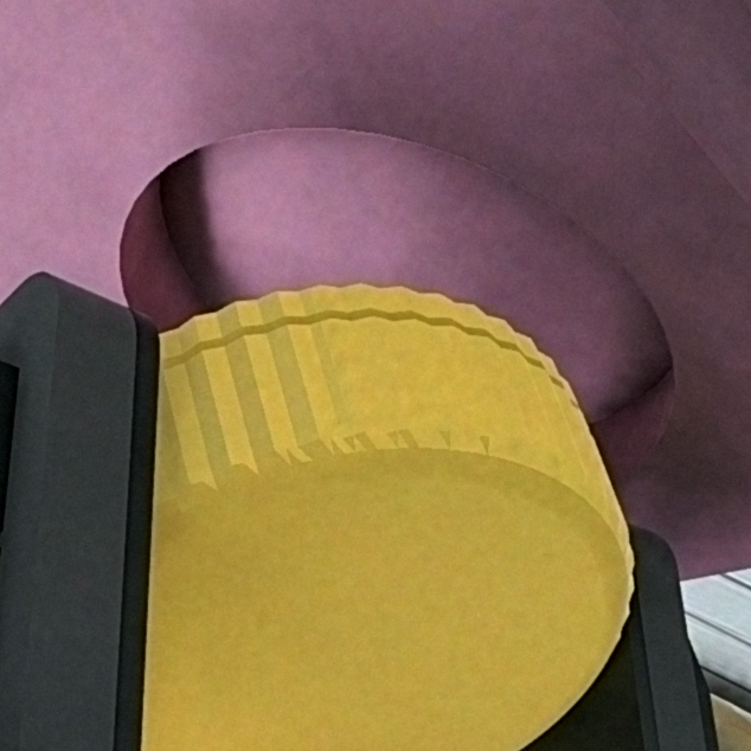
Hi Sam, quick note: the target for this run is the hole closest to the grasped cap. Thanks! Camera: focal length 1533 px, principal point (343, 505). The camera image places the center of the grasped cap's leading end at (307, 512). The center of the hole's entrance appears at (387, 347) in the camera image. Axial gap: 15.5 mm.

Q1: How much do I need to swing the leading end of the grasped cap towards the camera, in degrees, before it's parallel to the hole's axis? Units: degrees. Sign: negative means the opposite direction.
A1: 19
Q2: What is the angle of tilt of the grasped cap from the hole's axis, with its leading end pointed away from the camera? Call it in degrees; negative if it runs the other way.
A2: 19
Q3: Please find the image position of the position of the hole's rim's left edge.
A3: (119, 245)
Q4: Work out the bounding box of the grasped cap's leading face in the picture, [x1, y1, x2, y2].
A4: [15, 282, 582, 691]
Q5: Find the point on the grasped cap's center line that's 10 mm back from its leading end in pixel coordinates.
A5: (337, 622)
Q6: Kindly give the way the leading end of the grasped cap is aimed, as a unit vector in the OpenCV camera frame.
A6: [-0.21, -0.71, 0.67]
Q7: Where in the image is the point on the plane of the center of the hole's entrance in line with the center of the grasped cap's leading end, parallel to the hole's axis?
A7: (371, 343)
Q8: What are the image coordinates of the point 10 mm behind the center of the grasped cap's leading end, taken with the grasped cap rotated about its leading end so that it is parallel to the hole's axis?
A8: (260, 635)
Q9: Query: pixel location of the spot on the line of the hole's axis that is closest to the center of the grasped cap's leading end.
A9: (324, 517)
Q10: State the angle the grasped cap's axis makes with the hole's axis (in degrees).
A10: 32 degrees
